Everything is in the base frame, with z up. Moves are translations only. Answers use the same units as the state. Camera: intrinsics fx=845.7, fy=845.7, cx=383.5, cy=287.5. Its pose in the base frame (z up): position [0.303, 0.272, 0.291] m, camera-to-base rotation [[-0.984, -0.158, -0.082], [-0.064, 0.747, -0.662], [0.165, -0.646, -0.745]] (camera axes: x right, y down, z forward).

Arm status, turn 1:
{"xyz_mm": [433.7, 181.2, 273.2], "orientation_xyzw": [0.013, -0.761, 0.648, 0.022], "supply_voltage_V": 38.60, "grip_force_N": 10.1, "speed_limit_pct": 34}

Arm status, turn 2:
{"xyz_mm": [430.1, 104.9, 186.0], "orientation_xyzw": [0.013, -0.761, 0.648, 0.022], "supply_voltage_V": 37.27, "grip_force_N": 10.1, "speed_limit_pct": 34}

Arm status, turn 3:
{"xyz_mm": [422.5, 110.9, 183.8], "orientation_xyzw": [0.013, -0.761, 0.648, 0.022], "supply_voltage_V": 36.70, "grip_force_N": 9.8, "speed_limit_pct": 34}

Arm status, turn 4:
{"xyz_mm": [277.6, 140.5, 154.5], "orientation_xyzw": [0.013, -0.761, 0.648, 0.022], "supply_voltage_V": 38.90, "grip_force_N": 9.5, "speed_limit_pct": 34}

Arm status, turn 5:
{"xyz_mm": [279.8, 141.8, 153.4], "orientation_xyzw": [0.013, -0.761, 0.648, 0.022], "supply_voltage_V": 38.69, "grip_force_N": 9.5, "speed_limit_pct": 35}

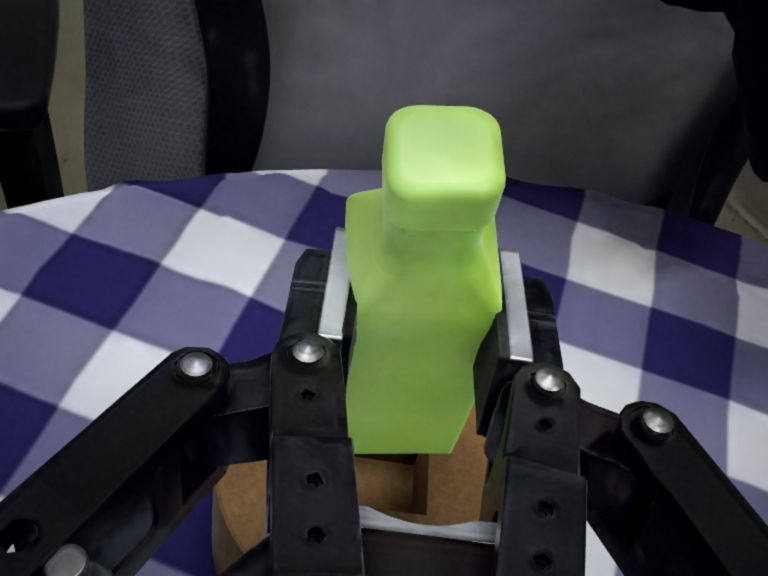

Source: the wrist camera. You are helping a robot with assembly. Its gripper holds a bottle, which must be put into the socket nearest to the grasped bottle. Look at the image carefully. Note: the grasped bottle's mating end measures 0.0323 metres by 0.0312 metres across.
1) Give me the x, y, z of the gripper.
[279.8, 141.8, 153.4]
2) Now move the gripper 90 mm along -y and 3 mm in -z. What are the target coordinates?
[279.8, 51.8, 150.4]
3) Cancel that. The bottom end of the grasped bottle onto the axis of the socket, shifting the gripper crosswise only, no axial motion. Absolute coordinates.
[278.8, 140.0, 153.4]
